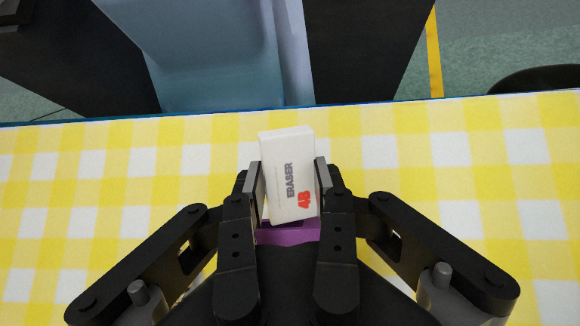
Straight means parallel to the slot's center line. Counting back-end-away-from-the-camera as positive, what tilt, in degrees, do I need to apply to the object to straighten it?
20.2 degrees

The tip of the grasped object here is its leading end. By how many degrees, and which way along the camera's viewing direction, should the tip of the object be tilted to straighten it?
20.2° toward the camera

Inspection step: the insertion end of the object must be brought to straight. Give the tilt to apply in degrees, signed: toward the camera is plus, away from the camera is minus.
20.2°

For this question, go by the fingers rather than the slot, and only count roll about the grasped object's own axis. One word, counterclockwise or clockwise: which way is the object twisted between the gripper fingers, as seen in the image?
counterclockwise

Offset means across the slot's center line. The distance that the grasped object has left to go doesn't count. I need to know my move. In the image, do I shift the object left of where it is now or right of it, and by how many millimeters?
Left of it, 10 mm

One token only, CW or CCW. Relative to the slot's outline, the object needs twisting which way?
CW

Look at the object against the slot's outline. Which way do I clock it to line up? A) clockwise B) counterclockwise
A
